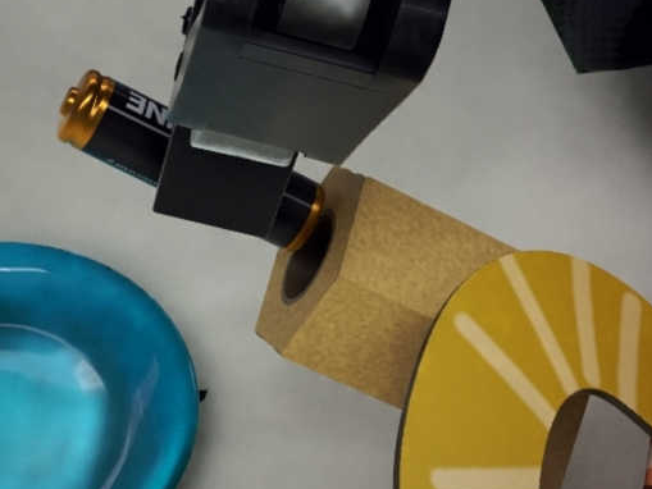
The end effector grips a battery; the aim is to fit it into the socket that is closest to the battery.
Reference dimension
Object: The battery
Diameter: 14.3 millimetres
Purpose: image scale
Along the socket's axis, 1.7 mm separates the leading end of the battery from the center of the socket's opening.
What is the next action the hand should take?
Shift the battery 6.1 mm toward the bottom of the picture and 4.2 mm toward the viewer. Then slide it straight in.
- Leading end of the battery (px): [307, 220]
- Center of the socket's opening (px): [307, 256]
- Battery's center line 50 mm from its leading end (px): [65, 99]
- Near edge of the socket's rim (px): [321, 263]
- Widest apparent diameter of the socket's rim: 93 px
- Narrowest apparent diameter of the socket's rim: 29 px
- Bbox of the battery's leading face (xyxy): [288, 186, 327, 254]
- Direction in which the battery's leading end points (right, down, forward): [0.86, 0.42, 0.28]
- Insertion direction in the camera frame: [0.87, 0.40, 0.29]
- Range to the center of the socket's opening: 27.6 cm
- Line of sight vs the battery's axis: 73°
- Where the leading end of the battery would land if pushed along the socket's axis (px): [315, 223]
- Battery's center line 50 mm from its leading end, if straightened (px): [63, 104]
